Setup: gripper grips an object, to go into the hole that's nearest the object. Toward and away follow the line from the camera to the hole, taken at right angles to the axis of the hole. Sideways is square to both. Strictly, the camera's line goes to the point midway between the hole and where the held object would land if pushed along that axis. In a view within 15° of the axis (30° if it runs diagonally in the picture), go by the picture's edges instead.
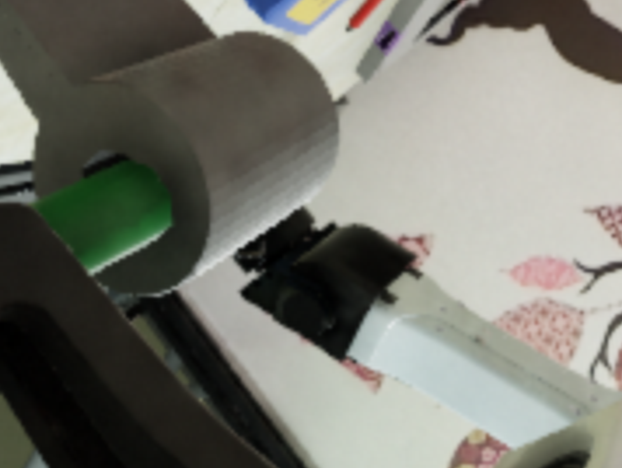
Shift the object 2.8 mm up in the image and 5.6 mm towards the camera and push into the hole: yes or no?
No. That move goes the wrong way. Tilt the object's back end 9° towards the camera, pivoting on its leading end. Shift the object 2.8 mm up in the image and 5.6 mm away from the camera. Then guide it straight in.
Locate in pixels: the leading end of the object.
[144, 198]
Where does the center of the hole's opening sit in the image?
[115, 192]
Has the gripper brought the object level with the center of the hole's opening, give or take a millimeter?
Yes
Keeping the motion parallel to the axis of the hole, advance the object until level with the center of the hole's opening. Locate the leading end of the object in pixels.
[147, 196]
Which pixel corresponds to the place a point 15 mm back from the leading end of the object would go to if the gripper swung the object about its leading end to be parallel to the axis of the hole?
[78, 230]
